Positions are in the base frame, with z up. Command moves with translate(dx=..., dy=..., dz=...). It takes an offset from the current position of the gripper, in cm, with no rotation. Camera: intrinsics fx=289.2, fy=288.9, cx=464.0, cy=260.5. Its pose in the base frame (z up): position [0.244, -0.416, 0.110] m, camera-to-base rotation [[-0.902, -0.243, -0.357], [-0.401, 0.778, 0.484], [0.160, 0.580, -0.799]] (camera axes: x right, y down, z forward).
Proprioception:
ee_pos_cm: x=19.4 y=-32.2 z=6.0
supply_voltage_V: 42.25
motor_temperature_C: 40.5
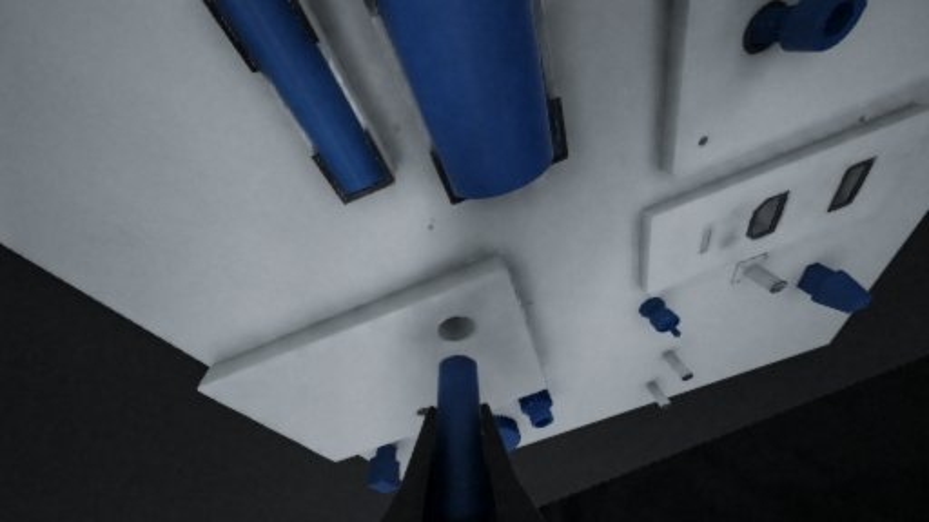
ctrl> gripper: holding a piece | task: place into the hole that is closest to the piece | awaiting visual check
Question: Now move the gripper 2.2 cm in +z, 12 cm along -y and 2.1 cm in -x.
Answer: translate(dx=-2.1, dy=-12.0, dz=2.2)
